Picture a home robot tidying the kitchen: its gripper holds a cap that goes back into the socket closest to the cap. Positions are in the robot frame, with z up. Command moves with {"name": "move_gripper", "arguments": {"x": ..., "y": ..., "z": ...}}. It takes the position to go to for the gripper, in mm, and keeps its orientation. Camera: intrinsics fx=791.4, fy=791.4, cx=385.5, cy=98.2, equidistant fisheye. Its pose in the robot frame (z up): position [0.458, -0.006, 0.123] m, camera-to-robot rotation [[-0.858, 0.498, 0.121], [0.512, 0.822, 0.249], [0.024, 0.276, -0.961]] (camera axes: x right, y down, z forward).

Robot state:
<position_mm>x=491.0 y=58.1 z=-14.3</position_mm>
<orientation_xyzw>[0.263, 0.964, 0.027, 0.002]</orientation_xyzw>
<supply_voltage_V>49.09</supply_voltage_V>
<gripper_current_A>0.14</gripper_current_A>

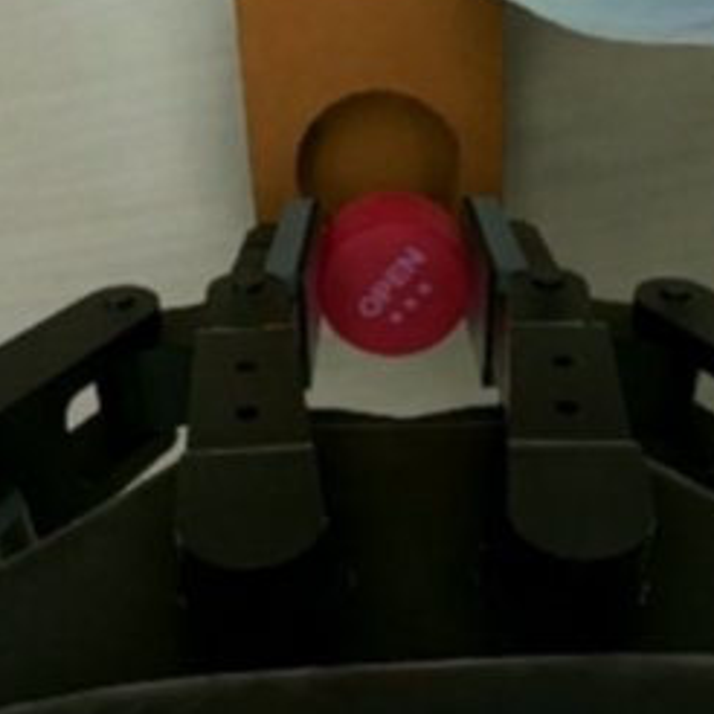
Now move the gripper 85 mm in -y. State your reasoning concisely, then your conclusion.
Now at x=491.0 y=58.1 z=-14.3
Move by x=0.0 y=-85.0 z=0.0
x: 491.0 + 0.0 = 491.0
y: 58.1 - 85.0 = -26.9
z: -14.3 + 0.0 = -14.3
So: {"name": "move_gripper", "arguments": {"x": 491.0, "y": -26.9, "z": -14.3}}

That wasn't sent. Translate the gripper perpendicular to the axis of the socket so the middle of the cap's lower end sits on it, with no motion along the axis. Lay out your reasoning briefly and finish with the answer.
Now at x=491.0 y=58.1 z=-14.3
Move by x=-4.7 y=-12.6 z=0.0
x: 491.0 - 4.7 = 486.3
y: 58.1 - 12.6 = 45.5
z: -14.3 + 0.0 = -14.3
So: {"name": "move_gripper", "arguments": {"x": 486.3, "y": 45.5, "z": -14.3}}
